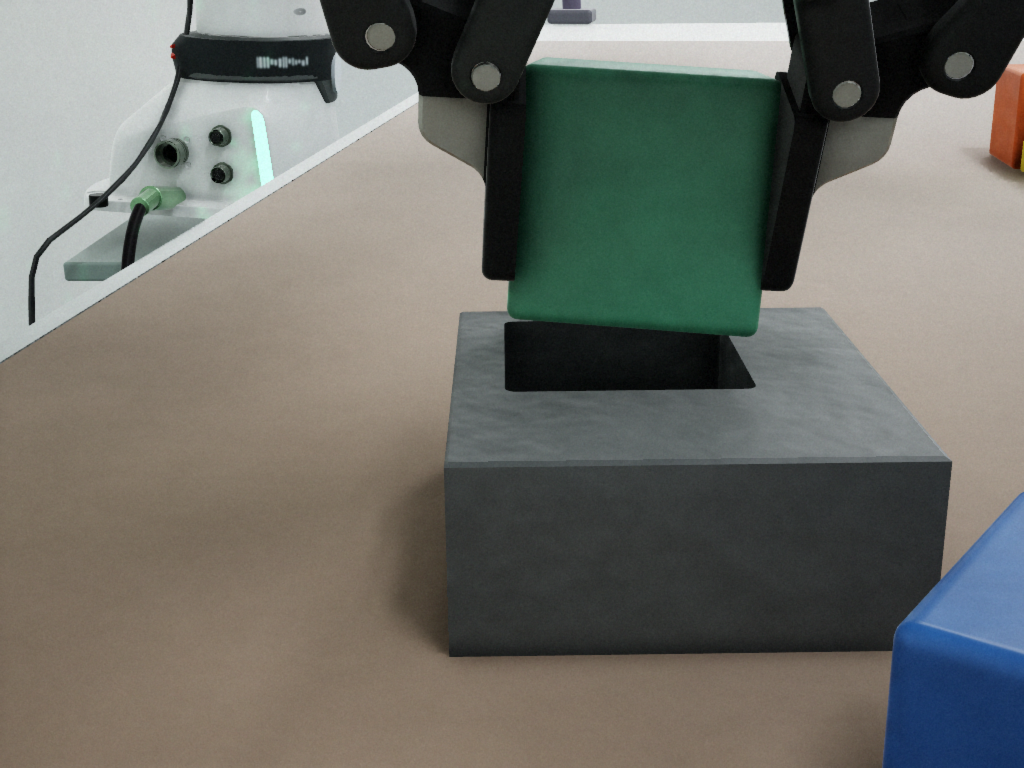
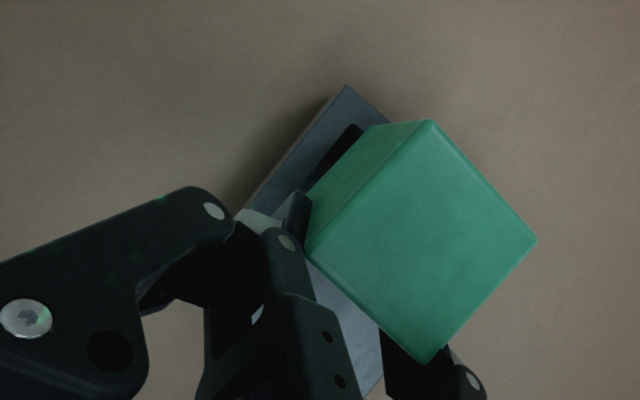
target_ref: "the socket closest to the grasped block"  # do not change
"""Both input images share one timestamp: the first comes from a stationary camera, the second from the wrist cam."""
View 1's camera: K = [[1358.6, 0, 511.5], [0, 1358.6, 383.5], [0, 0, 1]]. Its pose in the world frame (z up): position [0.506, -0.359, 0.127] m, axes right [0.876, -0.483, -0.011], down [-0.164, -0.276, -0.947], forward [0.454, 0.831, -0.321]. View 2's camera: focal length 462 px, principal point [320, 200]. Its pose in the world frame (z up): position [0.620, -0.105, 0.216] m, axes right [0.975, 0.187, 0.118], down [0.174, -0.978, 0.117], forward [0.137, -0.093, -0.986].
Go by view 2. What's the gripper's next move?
Tilt the grasped block's tail end 5° left, pivoting on its leading end. Turn it 5° counterclockwise, as seen from its tail end. Shift the grasped block 2 mm left and 1 mm up in the image. Then slide it straight in.

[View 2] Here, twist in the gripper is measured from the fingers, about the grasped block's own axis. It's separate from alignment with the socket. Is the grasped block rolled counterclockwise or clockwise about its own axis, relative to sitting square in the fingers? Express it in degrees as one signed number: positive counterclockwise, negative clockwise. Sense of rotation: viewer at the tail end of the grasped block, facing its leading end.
-6

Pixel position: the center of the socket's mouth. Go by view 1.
[620, 352]

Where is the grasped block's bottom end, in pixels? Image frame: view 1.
[630, 304]

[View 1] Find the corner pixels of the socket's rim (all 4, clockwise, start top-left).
[504, 321], [719, 318], [757, 388], [504, 391]

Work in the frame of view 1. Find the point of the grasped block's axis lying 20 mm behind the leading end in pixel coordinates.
[638, 212]

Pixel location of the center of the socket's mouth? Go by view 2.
[360, 212]

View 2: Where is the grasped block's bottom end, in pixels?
[370, 218]

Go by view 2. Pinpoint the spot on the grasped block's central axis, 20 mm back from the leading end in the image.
[389, 228]

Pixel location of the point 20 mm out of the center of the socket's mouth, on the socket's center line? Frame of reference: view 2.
[371, 220]

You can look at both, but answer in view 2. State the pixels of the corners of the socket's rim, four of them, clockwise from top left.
[352, 121], [446, 202], [367, 298], [270, 223]

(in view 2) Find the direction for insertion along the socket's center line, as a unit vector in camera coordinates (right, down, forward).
[-0.12, -0.12, 0.99]

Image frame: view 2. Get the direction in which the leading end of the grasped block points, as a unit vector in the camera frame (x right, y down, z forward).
[-0.21, -0.11, 0.97]

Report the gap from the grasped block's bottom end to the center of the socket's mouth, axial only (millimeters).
11

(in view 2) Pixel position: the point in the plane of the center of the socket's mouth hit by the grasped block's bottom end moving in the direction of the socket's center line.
[364, 214]

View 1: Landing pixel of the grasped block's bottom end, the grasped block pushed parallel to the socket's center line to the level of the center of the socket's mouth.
[629, 351]

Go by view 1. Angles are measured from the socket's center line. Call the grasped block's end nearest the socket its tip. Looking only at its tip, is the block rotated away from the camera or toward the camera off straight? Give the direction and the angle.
Toward the camera, 4°

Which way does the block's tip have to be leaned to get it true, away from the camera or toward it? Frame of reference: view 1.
Away
